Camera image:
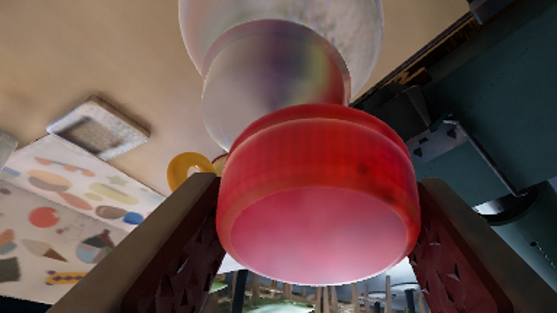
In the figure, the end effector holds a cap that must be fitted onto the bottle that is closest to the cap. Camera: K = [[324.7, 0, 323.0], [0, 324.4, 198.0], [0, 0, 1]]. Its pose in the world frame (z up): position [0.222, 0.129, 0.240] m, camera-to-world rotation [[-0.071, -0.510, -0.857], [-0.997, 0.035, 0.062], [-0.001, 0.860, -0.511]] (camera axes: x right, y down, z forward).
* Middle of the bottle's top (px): (275, 126)
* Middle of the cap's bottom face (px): (319, 180)
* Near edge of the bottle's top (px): (273, 65)
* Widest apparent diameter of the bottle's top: 146 px
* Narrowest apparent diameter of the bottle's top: 101 px
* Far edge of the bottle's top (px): (276, 168)
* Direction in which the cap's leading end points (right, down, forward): [0.00, -0.76, 0.65]
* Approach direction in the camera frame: [0.00, -0.86, 0.51]
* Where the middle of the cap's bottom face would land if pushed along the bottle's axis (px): (319, 126)
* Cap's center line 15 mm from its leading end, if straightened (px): (318, 241)
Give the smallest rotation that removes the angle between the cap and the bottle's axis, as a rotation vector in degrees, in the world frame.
[-1, -10, 0]
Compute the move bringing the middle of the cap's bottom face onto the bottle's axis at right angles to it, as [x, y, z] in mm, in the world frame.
[0.8, 11.2, 0.0]
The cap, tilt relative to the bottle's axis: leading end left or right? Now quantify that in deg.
Right, 1 degree
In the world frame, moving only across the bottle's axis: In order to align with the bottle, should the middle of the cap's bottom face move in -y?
No
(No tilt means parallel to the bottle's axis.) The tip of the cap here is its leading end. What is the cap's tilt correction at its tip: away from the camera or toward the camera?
The tip needs 10° toward the camera.
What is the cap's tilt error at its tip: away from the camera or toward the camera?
The tip is off by 10° away from the camera.
